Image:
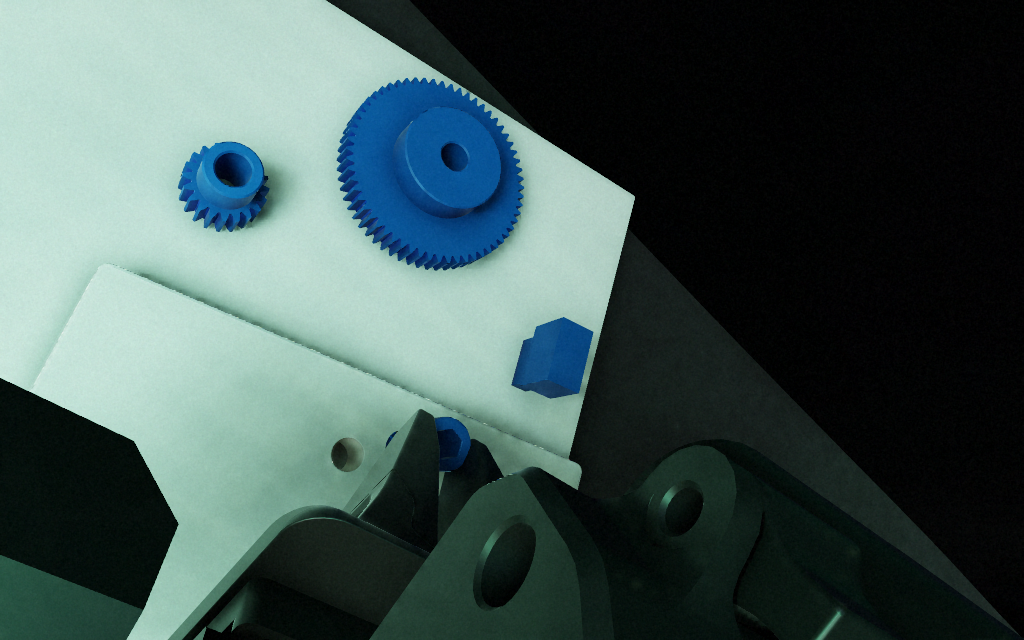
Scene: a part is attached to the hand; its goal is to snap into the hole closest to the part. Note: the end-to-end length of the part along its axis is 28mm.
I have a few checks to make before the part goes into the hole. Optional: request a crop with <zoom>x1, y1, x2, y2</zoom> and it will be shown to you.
<zoom>310, 380, 460, 530</zoom>
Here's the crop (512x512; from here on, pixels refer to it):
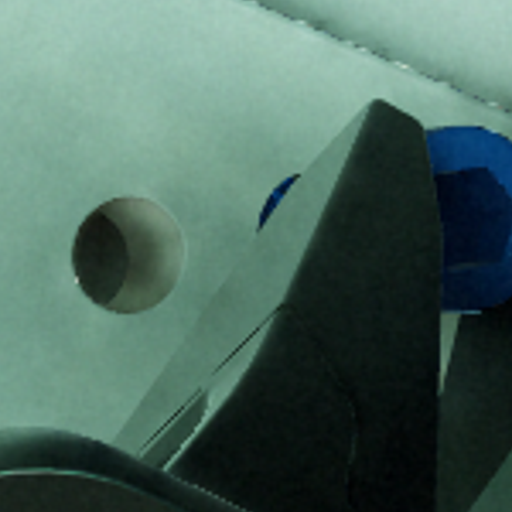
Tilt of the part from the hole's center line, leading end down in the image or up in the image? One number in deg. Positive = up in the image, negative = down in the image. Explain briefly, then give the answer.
Leading end at (304, 226)
20 mm back along its center line: (416, 220)
If it were straight, that would be at (411, 212)
The difference has a component of 9.3 px down in the image
At about 14.28 px/mm, that's 9.3 / 14.28 = 0.7 mm
Its tail end leans asin(0.7 / 20) = 2° that way, so its leading end points up in the image
=> 2
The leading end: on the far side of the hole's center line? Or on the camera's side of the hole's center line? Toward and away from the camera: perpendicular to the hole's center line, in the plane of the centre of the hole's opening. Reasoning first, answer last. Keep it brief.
Leading end at (304, 226), hole at (129, 254)
Gap along the axis ≈ 12.7 mm
Pushed straight in, it lands at (246, 233)
Its miss has a component of 117.9 px away from the camera
Scale that way ≈ 11.97 px/mm
Offset = 117.9 / 11.97 = 9.8 mm
=> Far side
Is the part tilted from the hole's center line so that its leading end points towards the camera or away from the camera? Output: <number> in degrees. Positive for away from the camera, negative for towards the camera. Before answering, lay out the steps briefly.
Leading end at (304, 226)
20 mm back along its center line: (416, 220)
If it were straight, that would be at (411, 212)
The difference has a component of 4.7 px away from the camera
At about 12.96 px/mm, that's 4.7 / 12.96 = 0.4 mm
Its tail end leans asin(0.4 / 20) = 1° that way, so its leading end points towards the camera
=> -1
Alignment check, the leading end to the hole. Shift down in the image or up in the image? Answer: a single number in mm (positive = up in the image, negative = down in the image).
-0.4
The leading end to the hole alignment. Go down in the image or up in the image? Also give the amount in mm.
Down, 0.4 mm
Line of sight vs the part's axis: 23 degrees
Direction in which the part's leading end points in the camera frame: [-0.52, 0.16, 0.84]
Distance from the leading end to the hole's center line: 9.9 mm
